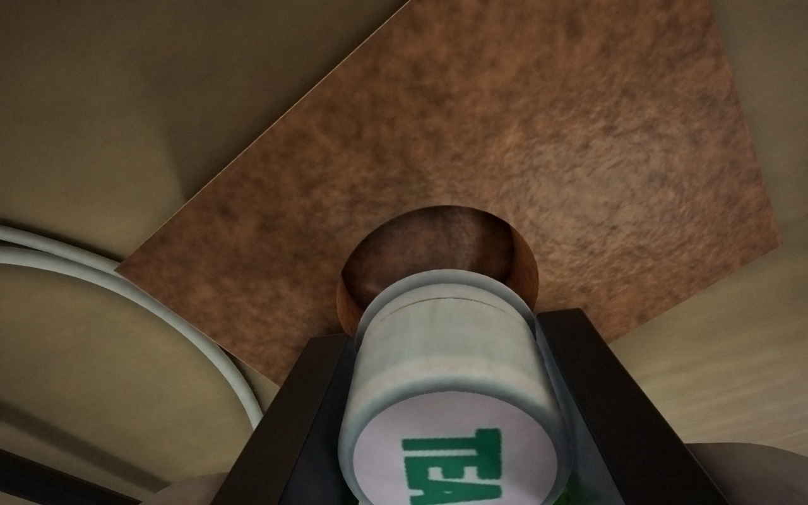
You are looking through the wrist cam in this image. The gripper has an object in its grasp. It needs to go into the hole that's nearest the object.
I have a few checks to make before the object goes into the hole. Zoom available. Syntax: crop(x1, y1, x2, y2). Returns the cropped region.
crop(200, 55, 650, 505)
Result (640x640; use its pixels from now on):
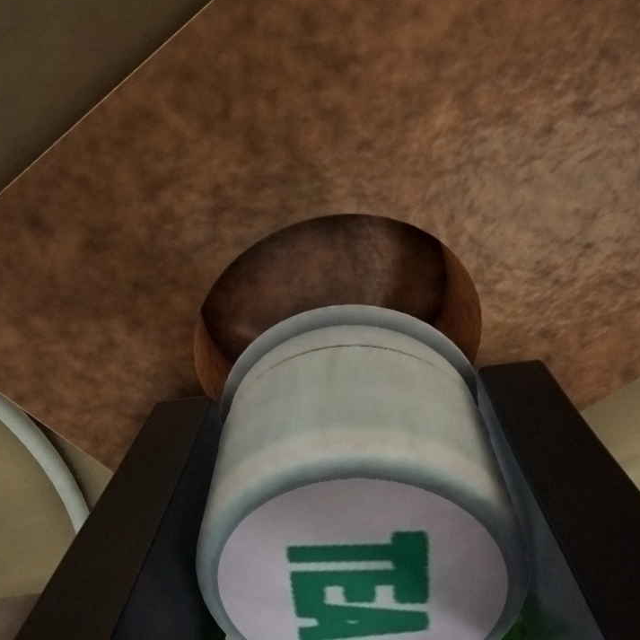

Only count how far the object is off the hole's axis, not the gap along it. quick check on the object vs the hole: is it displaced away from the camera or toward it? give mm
away from the camera, 5.6 mm

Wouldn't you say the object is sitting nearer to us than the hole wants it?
No

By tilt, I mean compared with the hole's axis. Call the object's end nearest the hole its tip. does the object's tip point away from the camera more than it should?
yes

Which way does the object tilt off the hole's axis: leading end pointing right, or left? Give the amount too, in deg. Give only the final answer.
7° right

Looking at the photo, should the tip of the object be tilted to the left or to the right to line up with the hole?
To the left.
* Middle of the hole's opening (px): [339, 349]
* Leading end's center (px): [350, 421]
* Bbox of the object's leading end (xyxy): [221, 304, 484, 519]
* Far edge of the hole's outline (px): [367, 449]
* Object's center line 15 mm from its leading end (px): [356, 513]
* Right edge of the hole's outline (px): [481, 311]
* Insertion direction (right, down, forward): [-0.09, -0.47, 0.88]
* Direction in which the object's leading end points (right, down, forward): [0.06, -0.40, 0.92]
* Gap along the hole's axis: 7.5 mm
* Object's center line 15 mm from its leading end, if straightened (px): [377, 522]
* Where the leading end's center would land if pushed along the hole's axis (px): [340, 383]
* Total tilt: 10°
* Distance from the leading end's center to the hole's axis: 5.8 mm
